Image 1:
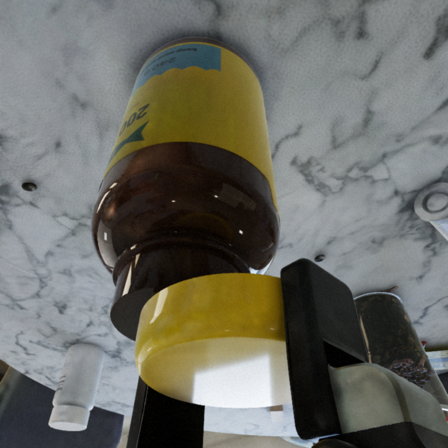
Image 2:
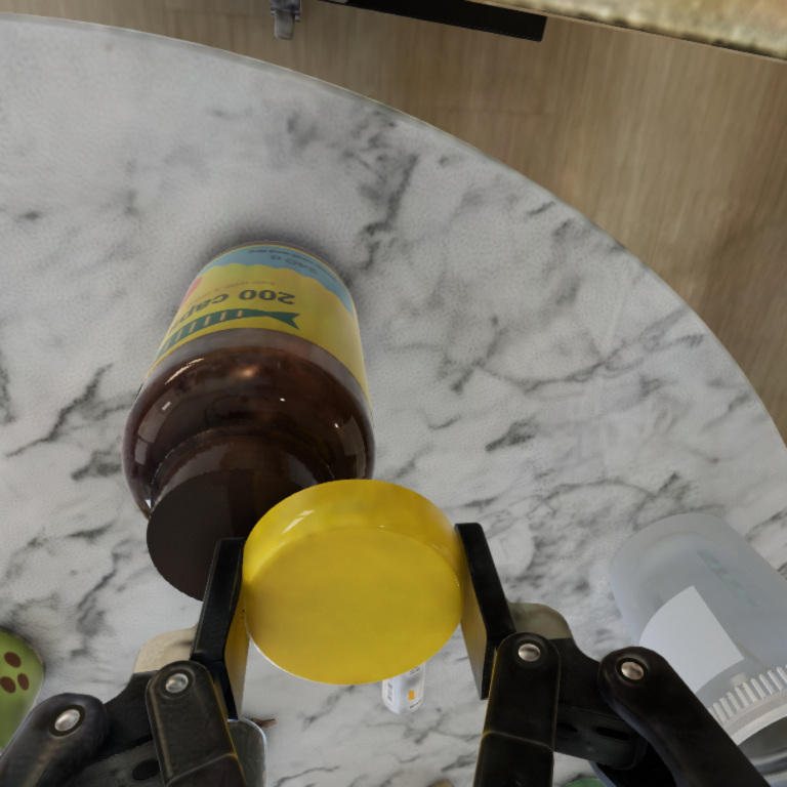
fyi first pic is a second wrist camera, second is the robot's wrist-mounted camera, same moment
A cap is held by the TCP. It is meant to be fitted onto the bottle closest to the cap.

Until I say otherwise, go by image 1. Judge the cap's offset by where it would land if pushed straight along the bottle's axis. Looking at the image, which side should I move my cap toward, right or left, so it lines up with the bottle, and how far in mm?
Left, 18.7 mm
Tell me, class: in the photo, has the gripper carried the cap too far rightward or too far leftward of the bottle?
It has carried it too far rightward.
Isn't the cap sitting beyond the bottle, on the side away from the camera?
No
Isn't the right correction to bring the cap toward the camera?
No
